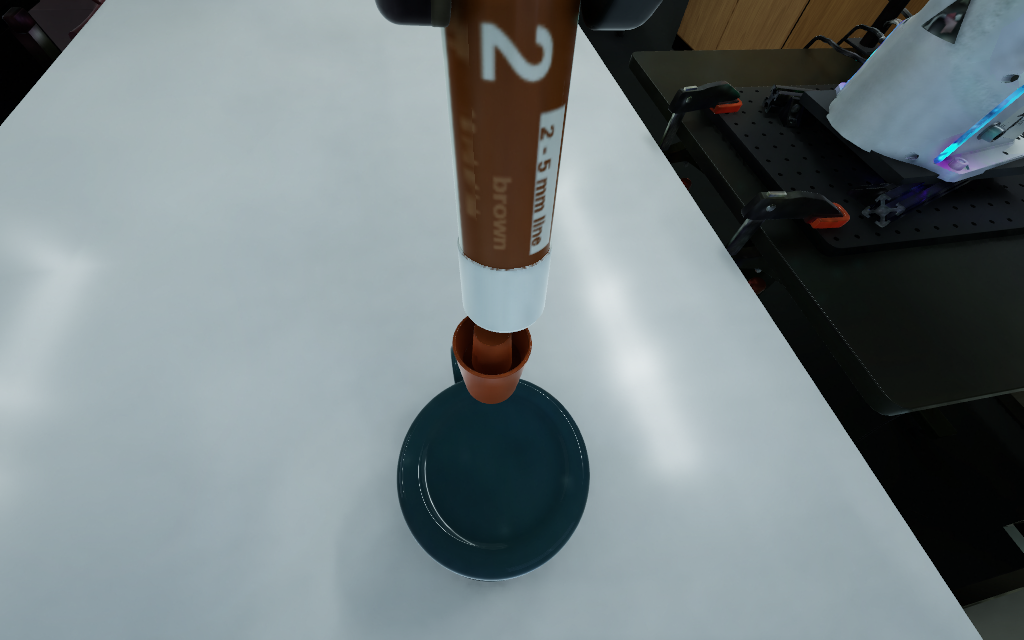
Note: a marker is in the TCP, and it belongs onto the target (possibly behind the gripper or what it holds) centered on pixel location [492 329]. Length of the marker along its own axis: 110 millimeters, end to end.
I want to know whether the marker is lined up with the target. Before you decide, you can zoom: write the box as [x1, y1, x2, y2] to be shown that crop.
[410, 140, 650, 380]
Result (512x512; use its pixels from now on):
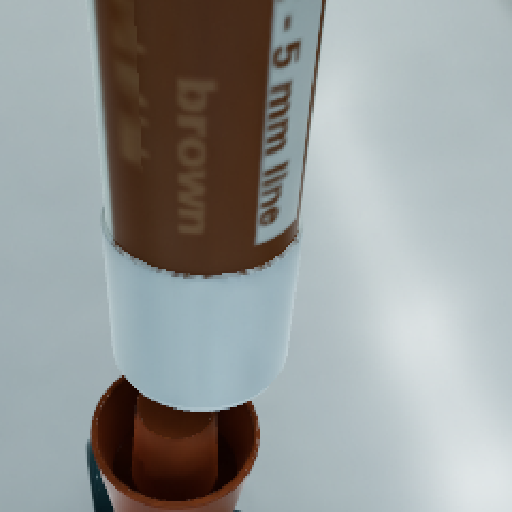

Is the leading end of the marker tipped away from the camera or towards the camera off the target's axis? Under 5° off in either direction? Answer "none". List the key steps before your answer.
Leading end at (200, 350)
30 mm back along its center line: (207, 65)
If it were straight, that would be at (217, 110)
The difference has a component of 50.6 px away from the camera
At about 8.87 px/mm, that's 50.6 / 8.87 = 5.7 mm
Its tail end leans asin(5.7 / 30) = 11° that way, so its leading end points towards the camera
Final answer: towards

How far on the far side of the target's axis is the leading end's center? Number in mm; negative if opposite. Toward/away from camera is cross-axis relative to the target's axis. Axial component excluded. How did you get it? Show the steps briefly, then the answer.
Leading end at (200, 350), target at (176, 403)
Gap along the axis ≈ 4.7 mm
Pushed straight on, it lands at (198, 375)
Its miss has a component of 29.4 px away from the camera
Scale that way ≈ 8.0 px/mm
Offset = 29.4 / 8.0 = 3.7 mm
Final answer: 3.7
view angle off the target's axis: 31°
